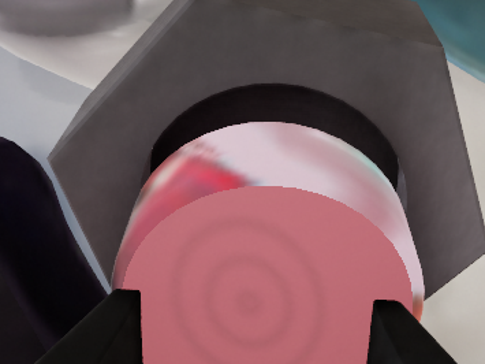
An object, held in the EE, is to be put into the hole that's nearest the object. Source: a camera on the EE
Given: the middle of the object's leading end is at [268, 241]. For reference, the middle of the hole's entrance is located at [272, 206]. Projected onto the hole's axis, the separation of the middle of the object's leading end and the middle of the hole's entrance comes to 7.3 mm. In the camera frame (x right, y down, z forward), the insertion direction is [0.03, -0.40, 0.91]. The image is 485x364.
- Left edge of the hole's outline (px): [139, 200]

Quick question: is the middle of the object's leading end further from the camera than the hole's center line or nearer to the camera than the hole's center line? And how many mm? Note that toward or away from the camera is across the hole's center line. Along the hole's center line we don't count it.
2.4 mm further
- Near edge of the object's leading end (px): [273, 117]
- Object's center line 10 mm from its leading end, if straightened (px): [266, 278]
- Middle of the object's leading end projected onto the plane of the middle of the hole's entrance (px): [269, 218]
